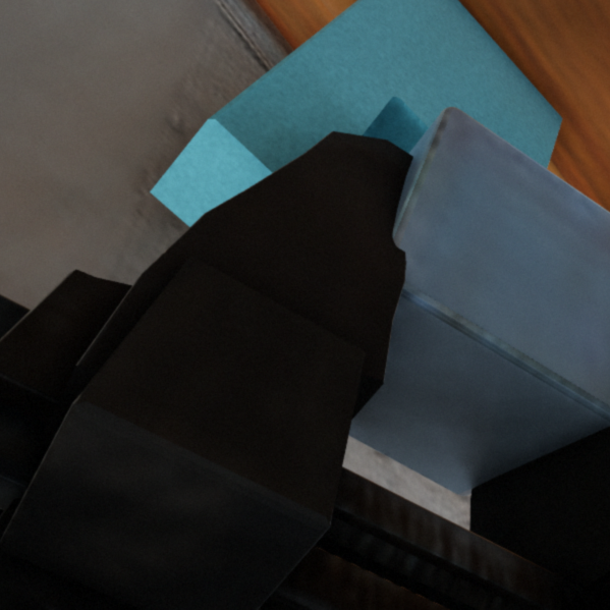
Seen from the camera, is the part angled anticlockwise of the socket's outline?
Yes
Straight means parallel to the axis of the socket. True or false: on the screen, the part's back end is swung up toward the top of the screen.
True
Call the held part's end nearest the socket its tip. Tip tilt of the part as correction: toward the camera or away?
As correction, the tip should be tilted 6° toward the camera.
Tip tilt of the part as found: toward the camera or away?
As found, the tip is tilted 6° away from the camera.
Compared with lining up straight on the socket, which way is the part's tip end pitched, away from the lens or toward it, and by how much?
Away from the lens, 6°
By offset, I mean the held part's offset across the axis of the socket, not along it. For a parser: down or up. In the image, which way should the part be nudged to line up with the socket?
up
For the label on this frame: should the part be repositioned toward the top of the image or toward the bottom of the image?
Top
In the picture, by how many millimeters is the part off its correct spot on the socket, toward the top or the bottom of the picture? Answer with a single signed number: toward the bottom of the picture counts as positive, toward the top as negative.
+20.0 mm
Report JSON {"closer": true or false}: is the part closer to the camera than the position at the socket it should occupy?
{"closer": true}
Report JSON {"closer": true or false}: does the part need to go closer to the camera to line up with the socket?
{"closer": false}
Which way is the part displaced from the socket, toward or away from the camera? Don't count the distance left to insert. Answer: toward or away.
toward
